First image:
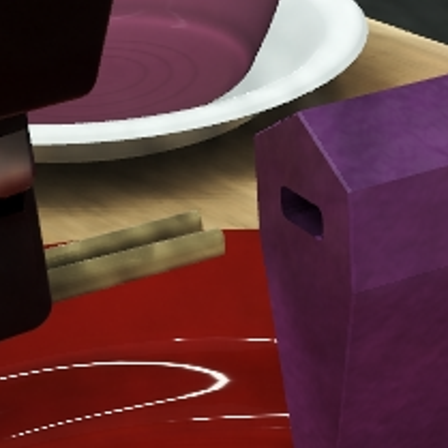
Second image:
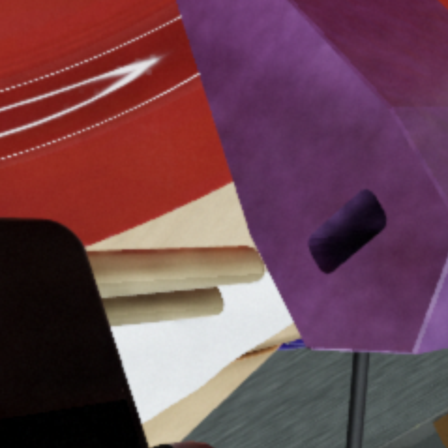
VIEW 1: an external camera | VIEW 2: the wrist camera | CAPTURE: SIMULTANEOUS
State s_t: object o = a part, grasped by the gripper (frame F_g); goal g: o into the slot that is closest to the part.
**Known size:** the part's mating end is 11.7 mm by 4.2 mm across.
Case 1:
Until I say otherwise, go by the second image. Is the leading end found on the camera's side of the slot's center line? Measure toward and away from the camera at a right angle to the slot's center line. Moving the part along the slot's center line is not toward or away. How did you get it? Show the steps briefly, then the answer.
The second image: leading end at [232, 281], slot at [346, 232]
The first image: leading end at [209, 232], slot at [301, 212]
Let g be the gap along the axis, d the offset away from the second image's camera, and s the offset downward in the second image
s ≈ 4.4 mm
In the second image it looks 13.7 mm out along the axis: 0.65 g + 0.76 d - 0.02 s = 13.7
In the first image it looks 14.4 mm out along the axis: 0.89 g - 0.27 d - 0.36 s = 14.4
Solving: g = 18.6 mm, d = 2.2 mm
Answer: no

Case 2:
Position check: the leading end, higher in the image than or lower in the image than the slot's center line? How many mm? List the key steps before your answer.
Leading end at [232, 281], slot at [346, 232]
Gap along the axis ≈ 18.7 mm
Pushed straight in, it lands at [337, 268]
Its miss has a component of 35.4 px down in the image
Scale that way ≈ 7.98 px/mm
Offset = 35.4 / 7.98 = 4.4 mm
Answer: 4.4 mm lower

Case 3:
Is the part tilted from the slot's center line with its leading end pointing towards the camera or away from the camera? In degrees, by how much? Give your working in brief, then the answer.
If it were straight, the part would be seen about 46° from end-on
It's seen about 44° from end-on
Its rear end leans 46 - 44 = 2° towards the camera, so its leading end points away from the camera
Answer: 2° away

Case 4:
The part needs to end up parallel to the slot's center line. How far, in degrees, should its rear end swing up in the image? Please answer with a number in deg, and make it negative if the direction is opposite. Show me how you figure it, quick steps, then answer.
Leading end at [232, 281]
10 mm back along its center line: [171, 285]
If it were straight, that would be at [169, 289]
The difference has a component of 3.5 px up in the image
At about 9.02 px/mm, that's 3.5 / 9.02 = 0.4 mm
Its rear end leans asin(0.4 / 10) = 2° that way, so its leading end points down in the image
Answer: -2
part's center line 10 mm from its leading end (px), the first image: [150, 248]
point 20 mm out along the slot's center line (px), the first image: [191, 243]
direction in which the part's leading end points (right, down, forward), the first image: [0.87, -0.24, 0.43]
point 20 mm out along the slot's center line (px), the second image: [233, 242]
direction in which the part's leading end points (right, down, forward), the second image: [0.75, 0.06, 0.65]
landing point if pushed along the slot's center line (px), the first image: [313, 203]

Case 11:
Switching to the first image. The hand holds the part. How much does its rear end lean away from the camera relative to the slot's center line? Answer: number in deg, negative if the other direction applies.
3

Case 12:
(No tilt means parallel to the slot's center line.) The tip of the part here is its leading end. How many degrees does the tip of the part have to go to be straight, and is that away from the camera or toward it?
3°, away from the camera

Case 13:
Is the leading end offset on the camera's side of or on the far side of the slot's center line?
camera's side

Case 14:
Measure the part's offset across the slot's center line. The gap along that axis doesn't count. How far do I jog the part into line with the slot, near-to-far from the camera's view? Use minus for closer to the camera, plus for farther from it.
+4.9 mm
